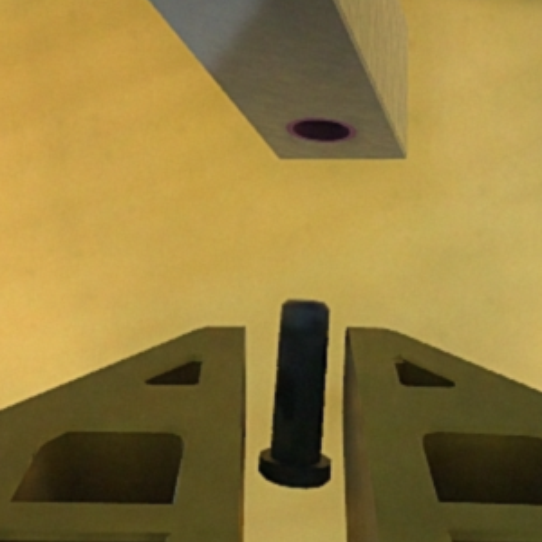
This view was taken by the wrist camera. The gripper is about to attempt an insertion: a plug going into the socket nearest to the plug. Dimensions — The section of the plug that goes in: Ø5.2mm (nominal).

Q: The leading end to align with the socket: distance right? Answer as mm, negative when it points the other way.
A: 1
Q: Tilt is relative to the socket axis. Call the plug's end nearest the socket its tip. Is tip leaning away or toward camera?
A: toward
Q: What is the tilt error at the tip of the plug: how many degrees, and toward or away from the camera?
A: 14.4° toward the camera
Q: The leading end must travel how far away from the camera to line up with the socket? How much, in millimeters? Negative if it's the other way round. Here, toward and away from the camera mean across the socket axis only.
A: -4
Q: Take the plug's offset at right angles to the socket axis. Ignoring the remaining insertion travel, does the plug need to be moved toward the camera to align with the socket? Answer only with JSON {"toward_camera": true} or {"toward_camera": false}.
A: {"toward_camera": true}
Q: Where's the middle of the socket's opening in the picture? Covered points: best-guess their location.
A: (321, 130)
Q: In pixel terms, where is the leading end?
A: (306, 300)
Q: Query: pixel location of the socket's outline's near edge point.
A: (321, 120)
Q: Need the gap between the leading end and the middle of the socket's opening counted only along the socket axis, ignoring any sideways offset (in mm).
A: 17 mm
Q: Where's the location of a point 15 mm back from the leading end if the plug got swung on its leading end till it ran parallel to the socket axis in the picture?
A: (295, 463)
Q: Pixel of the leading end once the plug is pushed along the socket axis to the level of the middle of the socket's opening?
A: (315, 143)
